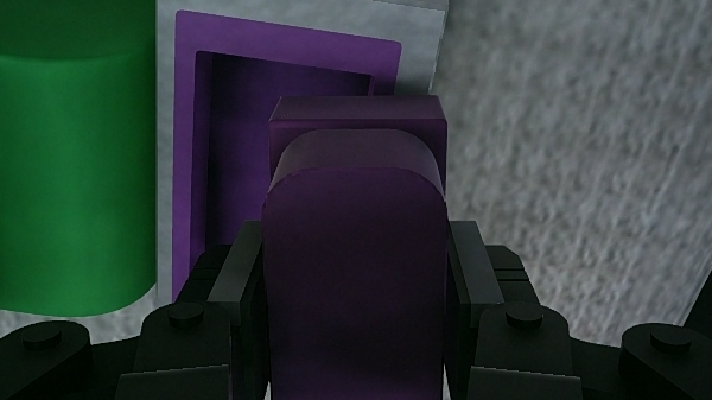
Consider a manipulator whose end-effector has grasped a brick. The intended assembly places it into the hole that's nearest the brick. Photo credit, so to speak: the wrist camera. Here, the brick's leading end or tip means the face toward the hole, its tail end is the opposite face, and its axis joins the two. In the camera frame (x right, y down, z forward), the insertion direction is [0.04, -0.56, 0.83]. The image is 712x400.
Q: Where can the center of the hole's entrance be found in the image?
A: (272,204)

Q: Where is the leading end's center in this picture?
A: (360,245)

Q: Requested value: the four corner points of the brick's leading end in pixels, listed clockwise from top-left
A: (278,95), (440,94), (432,377), (291,376)

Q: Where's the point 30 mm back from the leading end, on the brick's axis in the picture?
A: (358,317)

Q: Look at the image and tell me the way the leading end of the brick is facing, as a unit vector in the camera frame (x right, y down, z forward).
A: [0.02, -0.34, 0.94]

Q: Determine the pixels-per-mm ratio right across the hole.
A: 4.7

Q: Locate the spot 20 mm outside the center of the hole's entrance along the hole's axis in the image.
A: (258,264)

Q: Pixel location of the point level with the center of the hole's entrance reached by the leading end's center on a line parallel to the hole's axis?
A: (361,220)

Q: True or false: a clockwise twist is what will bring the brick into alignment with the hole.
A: True

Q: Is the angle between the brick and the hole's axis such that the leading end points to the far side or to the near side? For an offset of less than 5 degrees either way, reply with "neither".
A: far side

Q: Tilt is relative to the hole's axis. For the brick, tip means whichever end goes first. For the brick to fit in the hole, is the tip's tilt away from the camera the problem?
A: Yes

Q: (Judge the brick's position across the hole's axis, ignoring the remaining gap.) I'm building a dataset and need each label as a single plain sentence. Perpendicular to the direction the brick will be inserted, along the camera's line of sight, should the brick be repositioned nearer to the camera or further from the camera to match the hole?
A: It should be repositioned nearer to the camera.

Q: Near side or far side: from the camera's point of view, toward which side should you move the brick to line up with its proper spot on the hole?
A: Near side
